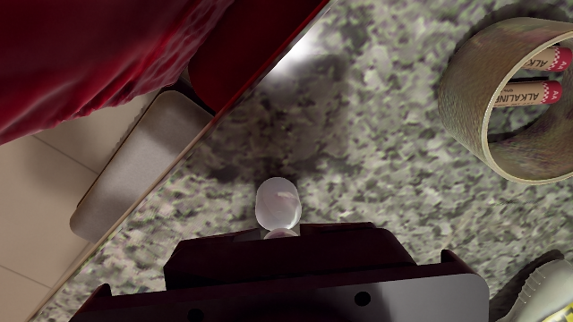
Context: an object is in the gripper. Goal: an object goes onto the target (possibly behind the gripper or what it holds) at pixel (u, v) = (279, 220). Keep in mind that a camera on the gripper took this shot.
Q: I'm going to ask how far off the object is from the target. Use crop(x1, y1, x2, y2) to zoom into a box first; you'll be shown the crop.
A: crop(200, 180, 310, 290)
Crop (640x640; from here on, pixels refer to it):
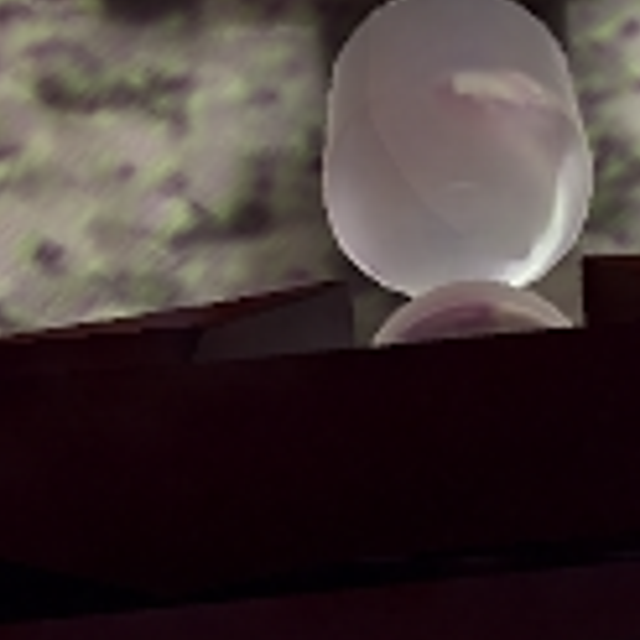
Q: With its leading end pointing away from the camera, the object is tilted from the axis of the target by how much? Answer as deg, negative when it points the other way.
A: 29
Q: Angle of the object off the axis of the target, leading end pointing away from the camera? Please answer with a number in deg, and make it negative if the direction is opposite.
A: 29
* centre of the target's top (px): [462, 236]
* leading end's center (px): [477, 398]
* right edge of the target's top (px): [543, 229]
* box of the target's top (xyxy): [382, 170, 542, 300]
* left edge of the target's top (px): [381, 244]
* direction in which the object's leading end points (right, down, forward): [-0.02, 0.03, 1.00]
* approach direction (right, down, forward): [-0.07, -0.46, 0.89]
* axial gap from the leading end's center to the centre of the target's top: 26 mm
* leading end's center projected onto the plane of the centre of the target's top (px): [463, 234]
